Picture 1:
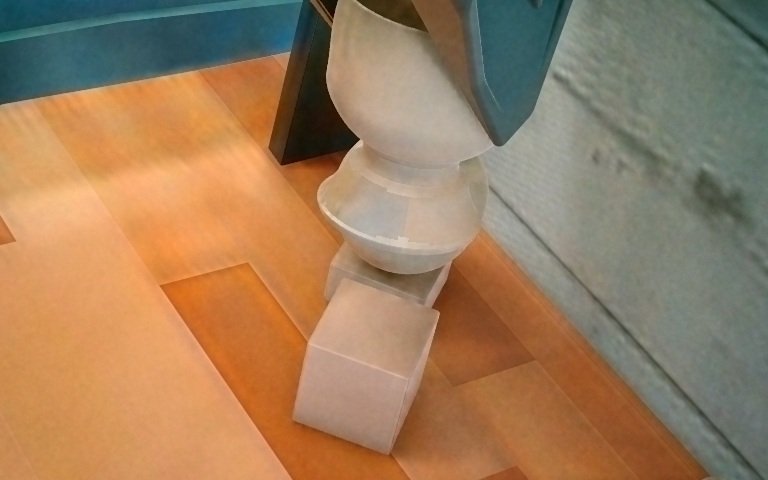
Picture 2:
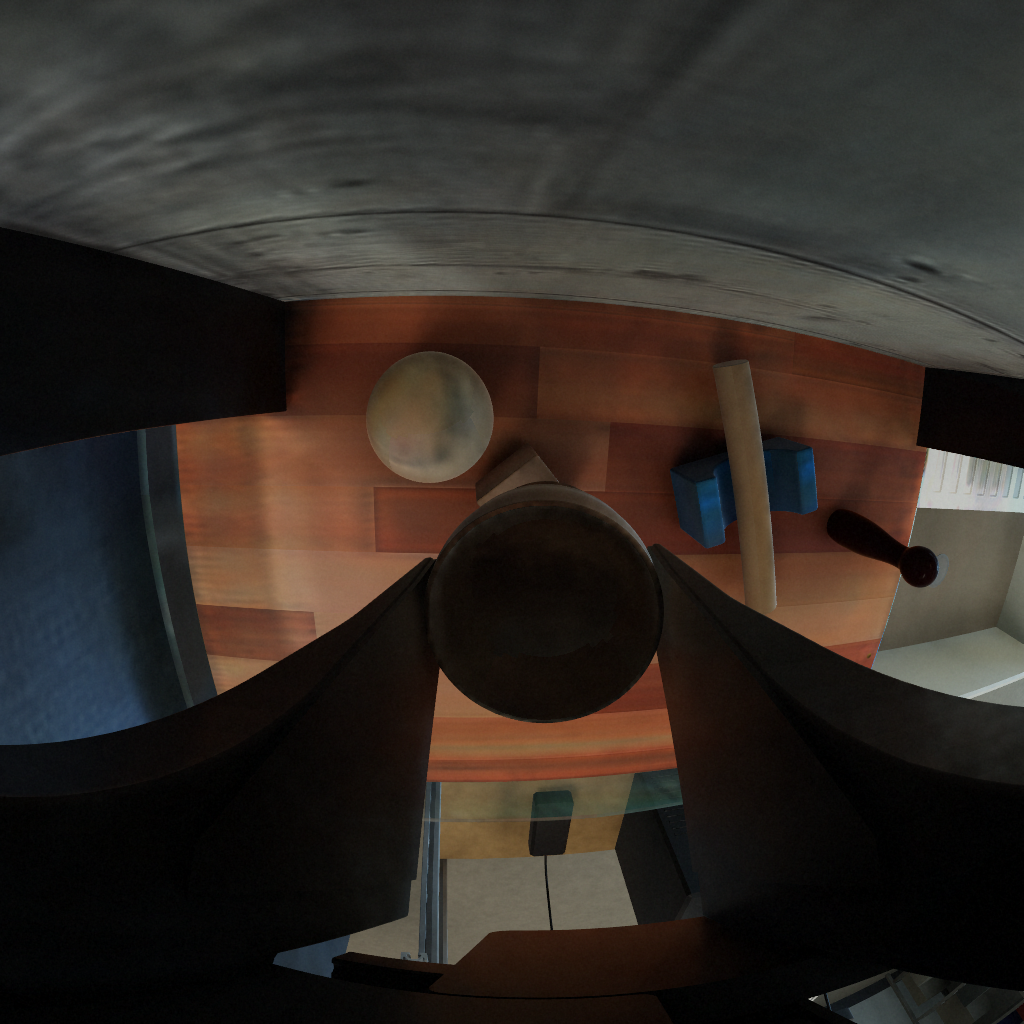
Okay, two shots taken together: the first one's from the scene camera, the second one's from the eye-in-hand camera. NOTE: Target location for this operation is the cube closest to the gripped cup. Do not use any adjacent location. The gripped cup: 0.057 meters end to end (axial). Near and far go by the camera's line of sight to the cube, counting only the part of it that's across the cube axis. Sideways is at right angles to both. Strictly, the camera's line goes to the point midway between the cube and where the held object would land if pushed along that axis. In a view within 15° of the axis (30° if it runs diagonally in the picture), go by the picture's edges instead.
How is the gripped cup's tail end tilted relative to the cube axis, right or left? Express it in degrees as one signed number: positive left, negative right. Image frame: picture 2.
5.9
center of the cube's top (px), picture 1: [375, 326]
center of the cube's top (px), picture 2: [530, 508]
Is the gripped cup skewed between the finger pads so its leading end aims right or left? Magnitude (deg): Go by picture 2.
0.0 deg
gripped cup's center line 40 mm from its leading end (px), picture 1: [429, 67]
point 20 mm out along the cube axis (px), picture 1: [388, 270]
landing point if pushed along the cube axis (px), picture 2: [530, 512]
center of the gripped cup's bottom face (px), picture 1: [398, 214]
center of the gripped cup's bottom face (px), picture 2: [546, 549]
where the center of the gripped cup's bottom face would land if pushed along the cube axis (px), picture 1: [370, 327]
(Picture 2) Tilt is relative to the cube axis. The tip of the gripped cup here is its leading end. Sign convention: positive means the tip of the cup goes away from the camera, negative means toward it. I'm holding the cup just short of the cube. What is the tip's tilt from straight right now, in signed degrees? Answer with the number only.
9.4
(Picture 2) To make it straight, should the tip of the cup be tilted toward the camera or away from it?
The tip should be tilted 9.4° toward the camera.
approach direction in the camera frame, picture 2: [-0.09, -0.28, 0.96]
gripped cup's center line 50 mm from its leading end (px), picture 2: [543, 608]
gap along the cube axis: 39 mm
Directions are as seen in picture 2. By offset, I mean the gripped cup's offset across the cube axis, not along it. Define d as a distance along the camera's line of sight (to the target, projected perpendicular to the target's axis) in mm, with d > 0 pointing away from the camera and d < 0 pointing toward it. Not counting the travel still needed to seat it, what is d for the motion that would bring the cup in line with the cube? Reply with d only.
-1
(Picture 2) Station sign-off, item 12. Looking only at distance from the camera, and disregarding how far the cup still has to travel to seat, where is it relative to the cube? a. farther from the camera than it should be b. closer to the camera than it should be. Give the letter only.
a
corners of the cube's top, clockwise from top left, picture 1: [344, 275], [441, 311], [408, 380], [305, 341]
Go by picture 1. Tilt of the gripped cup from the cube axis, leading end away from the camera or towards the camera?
towards
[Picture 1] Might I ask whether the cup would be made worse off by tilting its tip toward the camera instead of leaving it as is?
Yes
